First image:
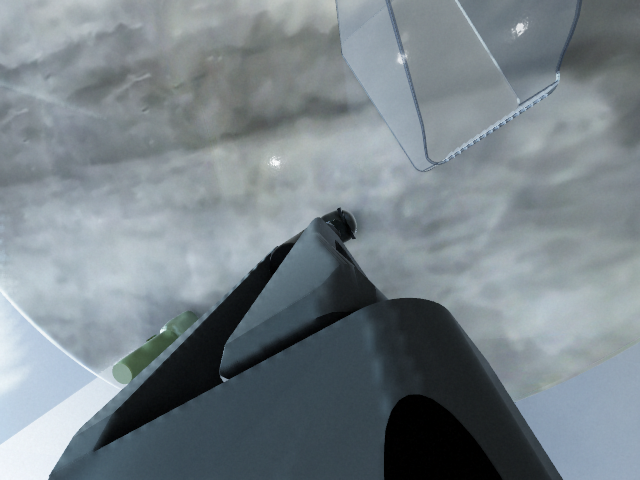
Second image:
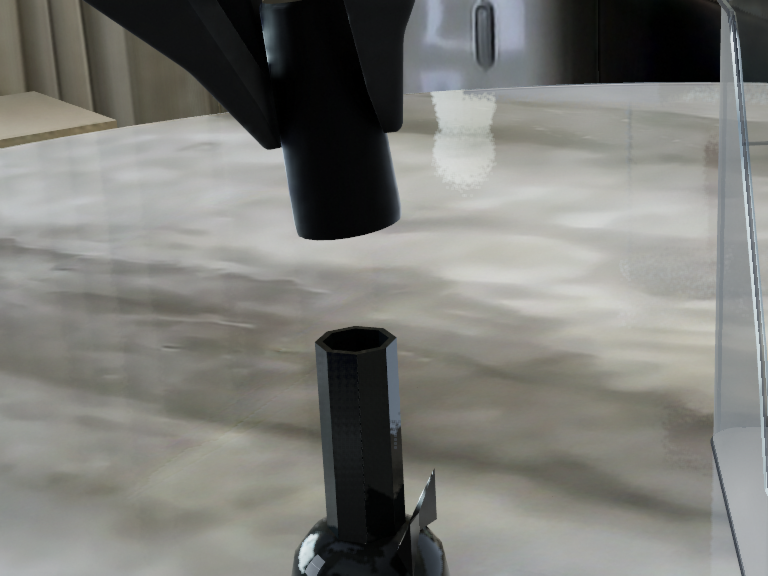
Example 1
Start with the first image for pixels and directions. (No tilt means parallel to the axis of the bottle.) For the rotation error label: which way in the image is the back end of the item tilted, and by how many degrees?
Left, 4.9°
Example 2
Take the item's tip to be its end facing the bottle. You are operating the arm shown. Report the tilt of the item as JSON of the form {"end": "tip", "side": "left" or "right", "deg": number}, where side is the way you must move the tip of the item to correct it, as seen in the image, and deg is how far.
{"end": "tip", "side": "left", "deg": 4.9}
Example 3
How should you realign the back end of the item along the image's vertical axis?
Tilt it up
